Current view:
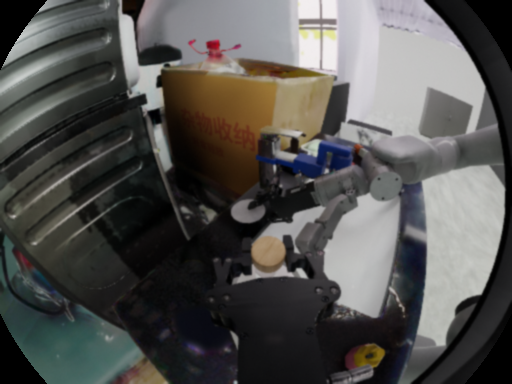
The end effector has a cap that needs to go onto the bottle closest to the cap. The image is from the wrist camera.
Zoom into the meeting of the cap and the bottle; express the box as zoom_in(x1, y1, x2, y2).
zoom_in(210, 210, 310, 310)
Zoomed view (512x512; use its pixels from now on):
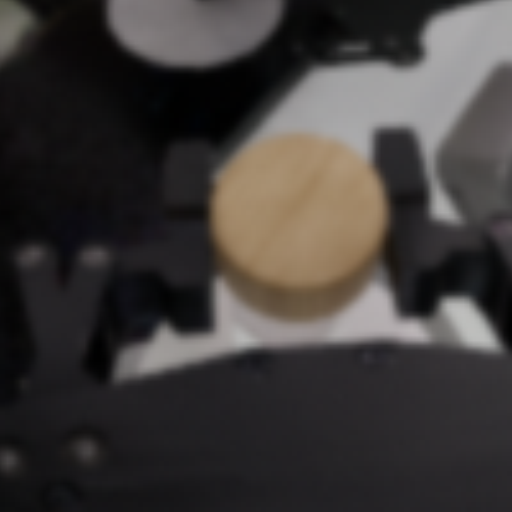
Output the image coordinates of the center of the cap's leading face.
[298, 246]
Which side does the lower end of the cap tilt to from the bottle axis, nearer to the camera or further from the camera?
Further
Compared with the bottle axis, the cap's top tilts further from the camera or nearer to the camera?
Nearer
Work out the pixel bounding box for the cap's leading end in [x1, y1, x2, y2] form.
[215, 174, 380, 323]
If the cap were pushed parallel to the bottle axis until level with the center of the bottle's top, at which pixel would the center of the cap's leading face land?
[297, 312]
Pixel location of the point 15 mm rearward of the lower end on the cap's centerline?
[298, 210]
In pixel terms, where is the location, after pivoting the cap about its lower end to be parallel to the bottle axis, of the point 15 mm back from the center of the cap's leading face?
[298, 198]
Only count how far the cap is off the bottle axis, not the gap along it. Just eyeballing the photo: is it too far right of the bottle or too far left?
It's too far right.
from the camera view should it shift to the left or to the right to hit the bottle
to the left
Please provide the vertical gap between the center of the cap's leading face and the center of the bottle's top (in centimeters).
2.48 cm
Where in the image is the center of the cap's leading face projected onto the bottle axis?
[288, 232]
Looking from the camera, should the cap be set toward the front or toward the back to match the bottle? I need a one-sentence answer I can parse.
It should be set toward the back.
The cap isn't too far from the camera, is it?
No, it isn't.
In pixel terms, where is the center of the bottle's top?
[289, 299]
